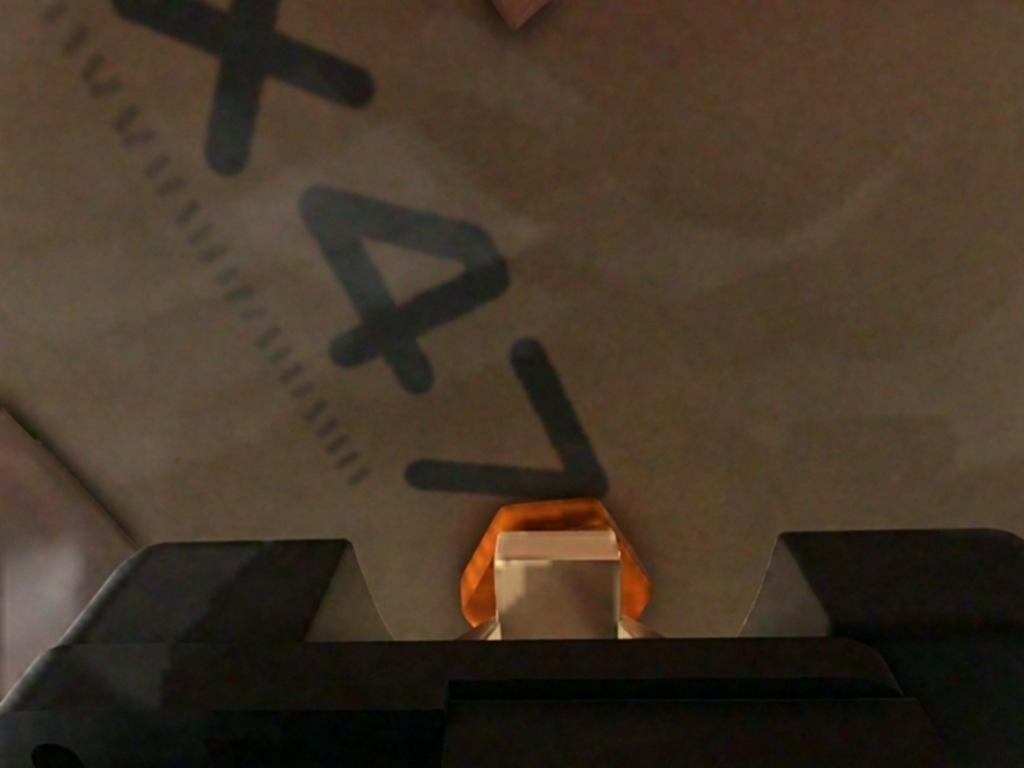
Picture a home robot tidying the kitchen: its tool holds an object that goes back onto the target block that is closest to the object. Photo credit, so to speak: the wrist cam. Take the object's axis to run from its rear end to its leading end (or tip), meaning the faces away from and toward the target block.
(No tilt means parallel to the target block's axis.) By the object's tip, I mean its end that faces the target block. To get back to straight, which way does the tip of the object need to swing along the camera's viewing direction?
Toward the camera
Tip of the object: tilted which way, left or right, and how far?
7° to the right
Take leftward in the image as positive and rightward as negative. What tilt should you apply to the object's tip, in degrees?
7°
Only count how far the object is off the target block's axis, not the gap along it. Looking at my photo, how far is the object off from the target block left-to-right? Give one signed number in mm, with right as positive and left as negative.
-2.3 mm
